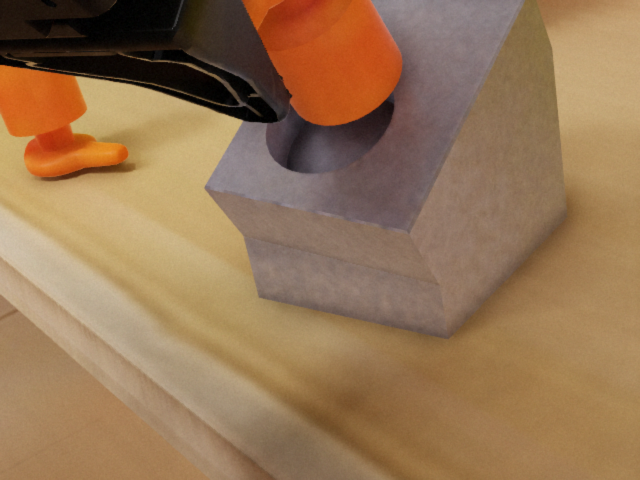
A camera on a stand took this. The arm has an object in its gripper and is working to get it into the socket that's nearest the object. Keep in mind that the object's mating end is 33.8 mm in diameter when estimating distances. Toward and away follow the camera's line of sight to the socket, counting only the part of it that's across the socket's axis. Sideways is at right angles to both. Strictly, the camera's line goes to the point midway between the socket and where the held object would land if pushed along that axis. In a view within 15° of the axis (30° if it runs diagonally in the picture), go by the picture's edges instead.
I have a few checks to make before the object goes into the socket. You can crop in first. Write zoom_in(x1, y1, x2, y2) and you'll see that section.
zoom_in(220, 0, 550, 330)
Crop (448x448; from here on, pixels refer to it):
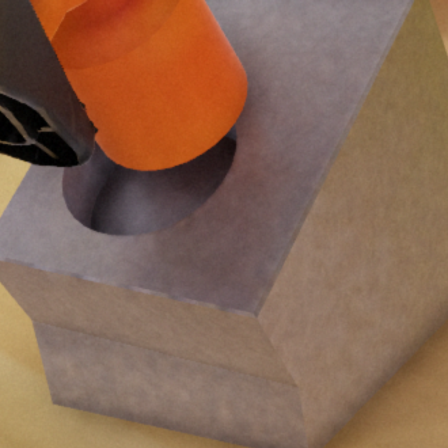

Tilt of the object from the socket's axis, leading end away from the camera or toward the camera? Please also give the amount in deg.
0°

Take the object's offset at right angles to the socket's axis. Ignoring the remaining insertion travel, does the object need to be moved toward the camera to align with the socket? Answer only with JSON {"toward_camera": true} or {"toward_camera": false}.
{"toward_camera": true}

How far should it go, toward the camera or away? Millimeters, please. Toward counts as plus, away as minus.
+9.9 mm

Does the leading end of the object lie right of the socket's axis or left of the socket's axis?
Right

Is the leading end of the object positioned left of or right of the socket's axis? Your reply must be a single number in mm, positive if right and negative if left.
9.5

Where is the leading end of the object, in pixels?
(170, 105)

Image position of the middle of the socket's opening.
(147, 159)

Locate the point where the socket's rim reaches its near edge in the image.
(182, 219)

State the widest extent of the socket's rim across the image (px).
188 px

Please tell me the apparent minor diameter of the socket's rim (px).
131 px

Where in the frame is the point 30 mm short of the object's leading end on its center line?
(111, 2)

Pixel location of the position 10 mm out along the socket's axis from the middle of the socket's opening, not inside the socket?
(128, 128)

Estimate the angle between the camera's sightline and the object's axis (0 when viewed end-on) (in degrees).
47°

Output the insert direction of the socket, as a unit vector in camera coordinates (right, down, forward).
[0.38, 0.53, 0.76]

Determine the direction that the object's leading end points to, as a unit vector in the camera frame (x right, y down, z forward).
[0.38, 0.52, 0.76]

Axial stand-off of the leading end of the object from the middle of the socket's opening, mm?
0.3 mm

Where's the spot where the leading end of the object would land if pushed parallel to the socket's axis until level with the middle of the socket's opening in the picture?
(170, 106)

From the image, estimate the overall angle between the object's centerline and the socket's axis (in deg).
0°
